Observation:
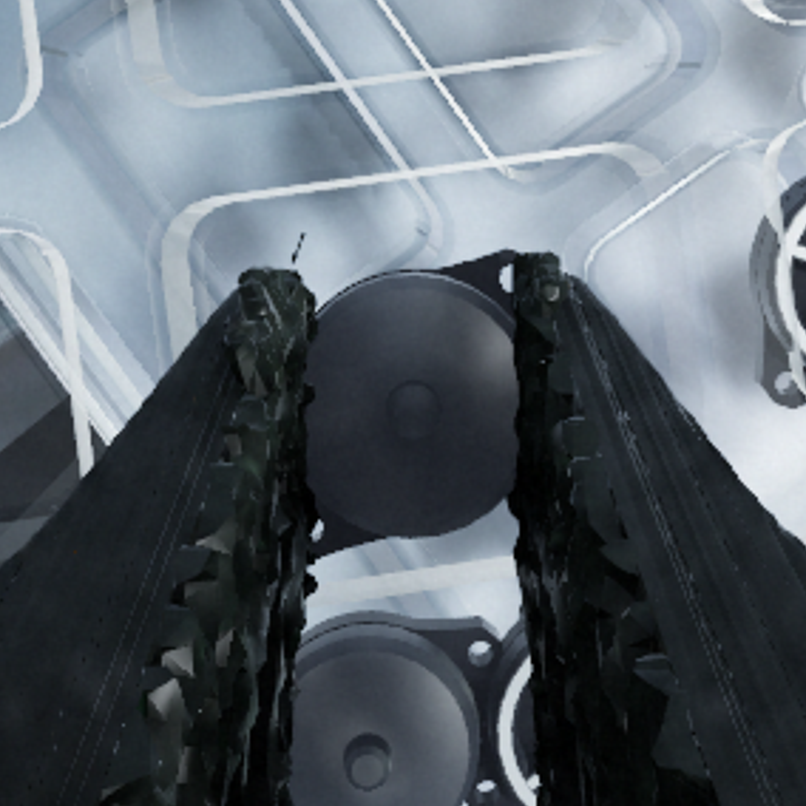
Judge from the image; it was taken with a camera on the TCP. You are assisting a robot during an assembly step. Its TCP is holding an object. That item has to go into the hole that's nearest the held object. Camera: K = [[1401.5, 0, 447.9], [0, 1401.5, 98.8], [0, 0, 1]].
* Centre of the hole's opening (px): [434, 333]
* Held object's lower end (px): [412, 398]
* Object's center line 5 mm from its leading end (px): [413, 405]
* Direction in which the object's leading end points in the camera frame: [-0.04, 0.10, 0.99]
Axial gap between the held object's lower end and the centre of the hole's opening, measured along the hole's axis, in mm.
Hard to tell from nearly end-on: probably 5 to 17 mm. A side view would settle it.
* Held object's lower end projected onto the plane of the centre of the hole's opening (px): [410, 381]
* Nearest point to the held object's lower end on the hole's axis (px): [437, 346]
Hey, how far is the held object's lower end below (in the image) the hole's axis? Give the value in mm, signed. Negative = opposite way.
3.8
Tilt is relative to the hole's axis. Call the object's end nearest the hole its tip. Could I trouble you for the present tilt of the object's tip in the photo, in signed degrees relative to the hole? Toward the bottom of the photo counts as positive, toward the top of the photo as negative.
+5°
